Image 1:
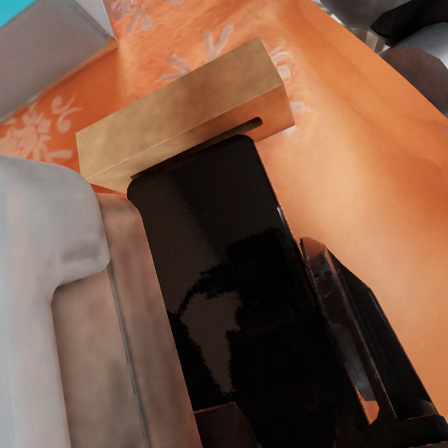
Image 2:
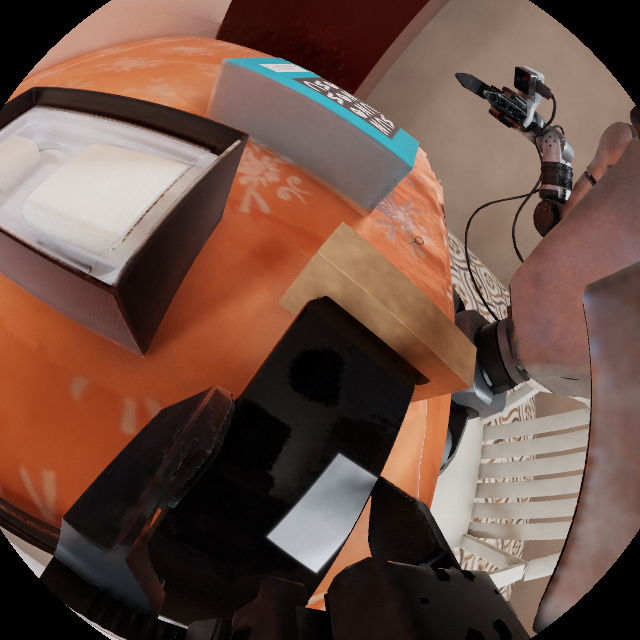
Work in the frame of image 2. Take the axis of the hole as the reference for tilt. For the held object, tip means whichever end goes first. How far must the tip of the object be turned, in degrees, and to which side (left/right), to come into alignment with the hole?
2 degrees, left
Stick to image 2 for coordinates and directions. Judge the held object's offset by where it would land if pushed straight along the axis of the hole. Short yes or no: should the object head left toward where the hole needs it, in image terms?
No
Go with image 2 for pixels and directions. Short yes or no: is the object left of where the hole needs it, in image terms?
Yes
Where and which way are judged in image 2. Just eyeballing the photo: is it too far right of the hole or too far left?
It's too far left.
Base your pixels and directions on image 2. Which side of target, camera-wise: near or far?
Near.
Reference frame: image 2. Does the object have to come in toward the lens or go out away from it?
out
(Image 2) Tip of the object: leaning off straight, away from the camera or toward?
Toward
